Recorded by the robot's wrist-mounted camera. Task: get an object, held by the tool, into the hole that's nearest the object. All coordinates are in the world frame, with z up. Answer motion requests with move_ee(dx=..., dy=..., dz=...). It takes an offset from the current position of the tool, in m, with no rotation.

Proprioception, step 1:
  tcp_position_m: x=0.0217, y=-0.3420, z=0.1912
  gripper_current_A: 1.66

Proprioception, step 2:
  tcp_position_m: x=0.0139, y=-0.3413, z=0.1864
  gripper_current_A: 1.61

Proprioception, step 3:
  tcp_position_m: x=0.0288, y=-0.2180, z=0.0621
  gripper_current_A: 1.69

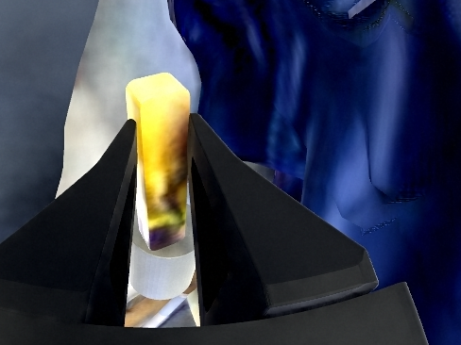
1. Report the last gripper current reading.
1.69 A
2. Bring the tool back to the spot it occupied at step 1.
move_ee(dx=-0.0071, dy=-0.1240, dz=0.1291)
